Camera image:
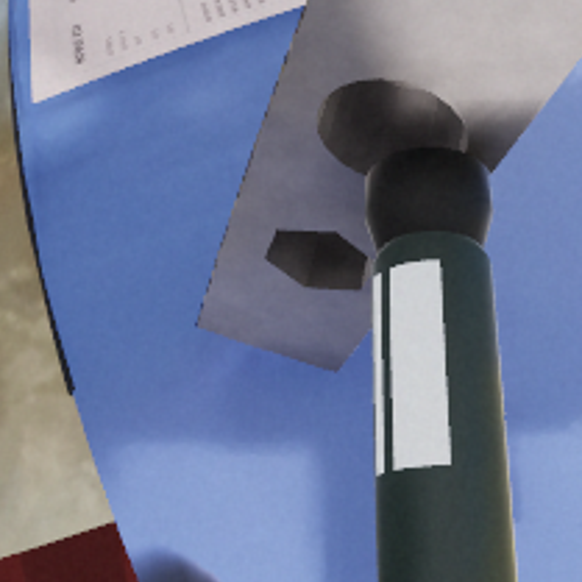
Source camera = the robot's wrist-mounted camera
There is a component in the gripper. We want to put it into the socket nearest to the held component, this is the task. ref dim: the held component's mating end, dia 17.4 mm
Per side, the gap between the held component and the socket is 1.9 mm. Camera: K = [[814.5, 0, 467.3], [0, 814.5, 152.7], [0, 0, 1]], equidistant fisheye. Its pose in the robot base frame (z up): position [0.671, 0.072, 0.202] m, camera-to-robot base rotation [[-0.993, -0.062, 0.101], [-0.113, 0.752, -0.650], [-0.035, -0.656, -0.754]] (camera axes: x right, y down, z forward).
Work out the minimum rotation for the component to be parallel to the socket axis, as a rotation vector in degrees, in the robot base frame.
[7, 0, -10]

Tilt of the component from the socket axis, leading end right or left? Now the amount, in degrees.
Left, 11.0 deg

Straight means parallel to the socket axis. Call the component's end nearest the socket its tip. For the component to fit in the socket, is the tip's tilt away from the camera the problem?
No

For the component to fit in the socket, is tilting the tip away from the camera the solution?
Yes

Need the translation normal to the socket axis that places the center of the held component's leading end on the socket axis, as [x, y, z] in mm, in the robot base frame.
[4.8, 0.0, 5.8]

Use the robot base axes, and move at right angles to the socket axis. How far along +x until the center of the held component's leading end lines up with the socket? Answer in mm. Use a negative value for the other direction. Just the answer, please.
+5

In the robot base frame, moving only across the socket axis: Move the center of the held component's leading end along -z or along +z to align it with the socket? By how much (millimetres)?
+z, 6 mm

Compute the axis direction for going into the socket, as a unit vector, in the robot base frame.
[0.00, -1.00, 0.00]

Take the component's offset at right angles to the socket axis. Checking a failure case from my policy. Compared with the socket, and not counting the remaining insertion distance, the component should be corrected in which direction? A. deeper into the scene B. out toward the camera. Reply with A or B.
B

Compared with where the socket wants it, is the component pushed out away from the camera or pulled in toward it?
Pushed out
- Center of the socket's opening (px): (391, 134)
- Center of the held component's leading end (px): (427, 171)
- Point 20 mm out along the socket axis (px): (363, 254)
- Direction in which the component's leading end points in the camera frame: [-0.06, -0.82, 0.56]
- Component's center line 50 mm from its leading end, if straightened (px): (364, 519)
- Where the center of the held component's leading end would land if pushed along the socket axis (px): (428, 163)
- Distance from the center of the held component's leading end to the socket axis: 8 mm
